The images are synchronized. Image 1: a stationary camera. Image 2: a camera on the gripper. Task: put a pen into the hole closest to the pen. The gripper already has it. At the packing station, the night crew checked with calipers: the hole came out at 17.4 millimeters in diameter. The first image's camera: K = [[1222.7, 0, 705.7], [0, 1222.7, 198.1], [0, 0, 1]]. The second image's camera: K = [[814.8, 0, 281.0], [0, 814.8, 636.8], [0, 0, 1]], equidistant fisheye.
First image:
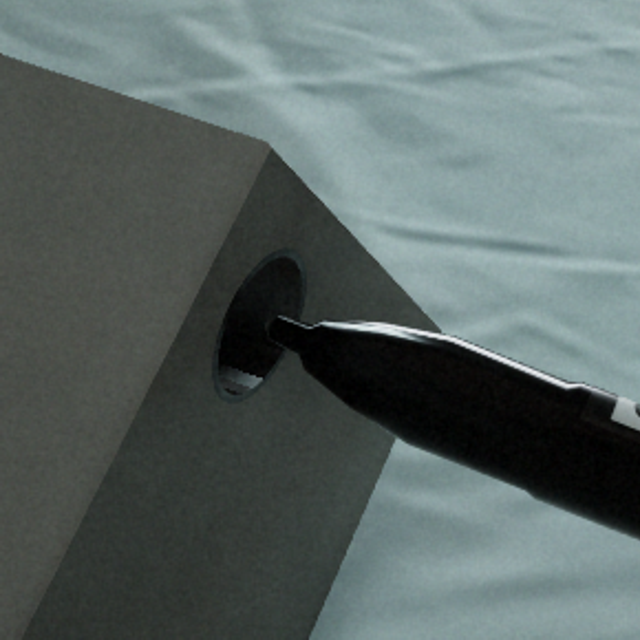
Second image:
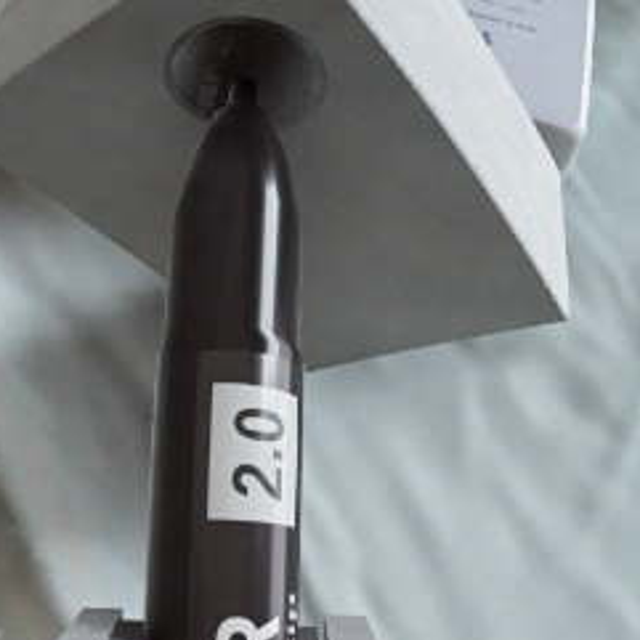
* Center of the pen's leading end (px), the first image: [264, 323]
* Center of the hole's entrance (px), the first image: [262, 325]
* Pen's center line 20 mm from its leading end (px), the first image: [419, 384]
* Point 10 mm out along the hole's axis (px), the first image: [336, 351]
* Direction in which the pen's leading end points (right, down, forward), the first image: [-0.93, -0.37, -0.02]
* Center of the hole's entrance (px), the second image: [245, 78]
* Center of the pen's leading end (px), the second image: [245, 77]
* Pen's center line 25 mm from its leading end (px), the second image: [235, 251]
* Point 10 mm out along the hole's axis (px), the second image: [232, 132]
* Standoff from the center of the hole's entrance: 0.3 mm
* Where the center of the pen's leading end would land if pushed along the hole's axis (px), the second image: [245, 76]
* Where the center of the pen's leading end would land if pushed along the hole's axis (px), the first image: [262, 322]
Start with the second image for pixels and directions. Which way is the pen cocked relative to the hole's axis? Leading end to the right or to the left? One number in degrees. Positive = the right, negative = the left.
-7
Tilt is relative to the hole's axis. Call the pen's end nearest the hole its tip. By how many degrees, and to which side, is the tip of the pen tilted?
7° to the left
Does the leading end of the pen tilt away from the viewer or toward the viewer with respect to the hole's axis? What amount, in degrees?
Toward, 8 deg
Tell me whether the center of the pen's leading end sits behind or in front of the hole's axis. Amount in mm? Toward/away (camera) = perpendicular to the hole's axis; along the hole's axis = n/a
In front, 0.4 mm
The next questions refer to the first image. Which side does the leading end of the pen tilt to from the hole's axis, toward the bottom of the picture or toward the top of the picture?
Up
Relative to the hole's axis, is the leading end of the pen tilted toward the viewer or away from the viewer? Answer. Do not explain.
Toward
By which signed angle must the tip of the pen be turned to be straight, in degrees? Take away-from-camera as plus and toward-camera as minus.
+10°
